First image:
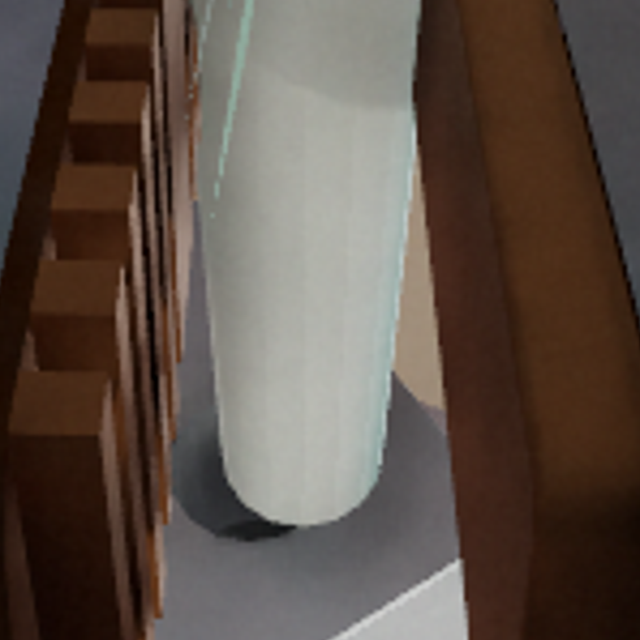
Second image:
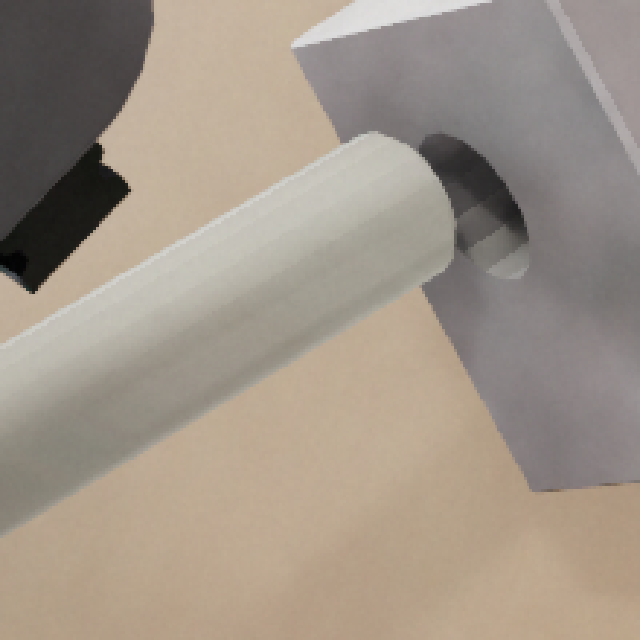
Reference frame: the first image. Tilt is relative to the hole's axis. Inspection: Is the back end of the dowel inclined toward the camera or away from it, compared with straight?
The back end is inclined 3° toward the camera.
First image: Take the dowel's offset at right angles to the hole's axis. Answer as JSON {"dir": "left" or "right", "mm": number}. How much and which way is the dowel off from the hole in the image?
{"dir": "right", "mm": 4}
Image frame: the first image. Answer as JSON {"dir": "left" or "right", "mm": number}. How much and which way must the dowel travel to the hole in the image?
{"dir": "left", "mm": 4}
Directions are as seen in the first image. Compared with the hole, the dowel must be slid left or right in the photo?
Left
